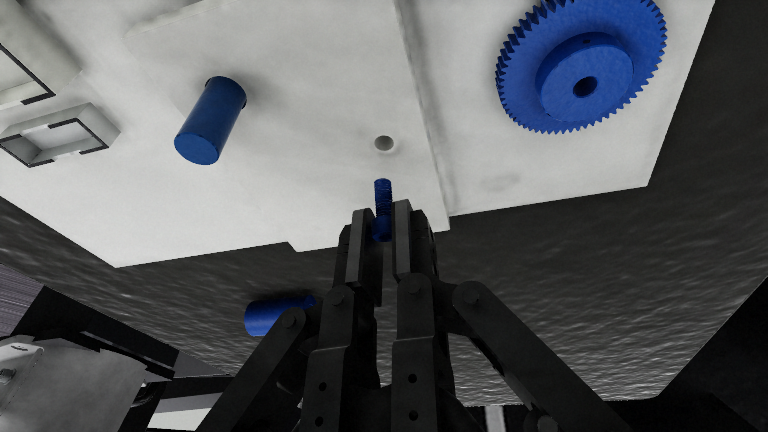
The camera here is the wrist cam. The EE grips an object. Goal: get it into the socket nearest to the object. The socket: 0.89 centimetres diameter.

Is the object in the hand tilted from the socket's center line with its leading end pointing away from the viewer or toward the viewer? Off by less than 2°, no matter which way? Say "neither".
toward
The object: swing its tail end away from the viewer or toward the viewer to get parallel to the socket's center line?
toward
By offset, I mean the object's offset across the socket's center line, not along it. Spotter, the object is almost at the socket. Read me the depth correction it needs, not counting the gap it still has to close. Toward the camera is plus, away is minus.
+5.4 mm
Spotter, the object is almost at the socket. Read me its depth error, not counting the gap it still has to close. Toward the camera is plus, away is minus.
-5.4 mm
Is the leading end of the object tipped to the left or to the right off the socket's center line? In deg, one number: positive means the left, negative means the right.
5.7
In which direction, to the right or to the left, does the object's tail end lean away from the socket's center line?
right
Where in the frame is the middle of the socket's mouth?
(384, 143)
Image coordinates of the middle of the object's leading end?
(382, 182)
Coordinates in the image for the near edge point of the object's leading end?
(383, 177)
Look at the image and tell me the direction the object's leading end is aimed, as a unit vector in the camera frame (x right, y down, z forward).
[-0.06, -0.92, 0.40]
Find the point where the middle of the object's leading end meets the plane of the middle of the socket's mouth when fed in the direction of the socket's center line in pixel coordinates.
(383, 152)
